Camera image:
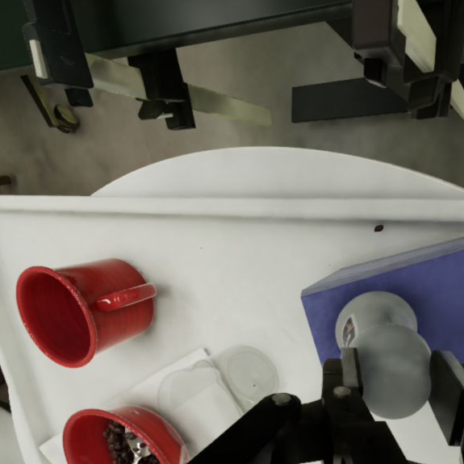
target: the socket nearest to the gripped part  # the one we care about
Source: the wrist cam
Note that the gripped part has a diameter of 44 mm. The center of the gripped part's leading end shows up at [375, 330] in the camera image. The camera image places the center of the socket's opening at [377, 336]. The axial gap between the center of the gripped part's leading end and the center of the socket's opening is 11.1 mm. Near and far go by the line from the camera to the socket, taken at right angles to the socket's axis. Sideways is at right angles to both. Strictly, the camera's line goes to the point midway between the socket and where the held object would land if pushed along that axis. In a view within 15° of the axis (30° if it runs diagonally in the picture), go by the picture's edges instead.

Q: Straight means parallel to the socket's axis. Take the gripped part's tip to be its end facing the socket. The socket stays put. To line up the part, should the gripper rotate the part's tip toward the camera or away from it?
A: Rotate the tip 3° away from the camera.
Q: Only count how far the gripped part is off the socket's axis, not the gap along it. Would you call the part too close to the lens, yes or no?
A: Yes
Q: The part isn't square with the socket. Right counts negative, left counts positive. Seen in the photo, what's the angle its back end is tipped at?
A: 3°
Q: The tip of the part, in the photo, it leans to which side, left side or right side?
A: right
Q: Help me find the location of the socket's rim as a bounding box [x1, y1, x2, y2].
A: [335, 294, 420, 375]
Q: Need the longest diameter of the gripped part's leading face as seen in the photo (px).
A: 82
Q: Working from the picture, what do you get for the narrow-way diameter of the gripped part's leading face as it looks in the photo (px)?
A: 75
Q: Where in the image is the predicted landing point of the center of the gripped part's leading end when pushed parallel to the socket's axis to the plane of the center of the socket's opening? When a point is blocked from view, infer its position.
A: [372, 324]
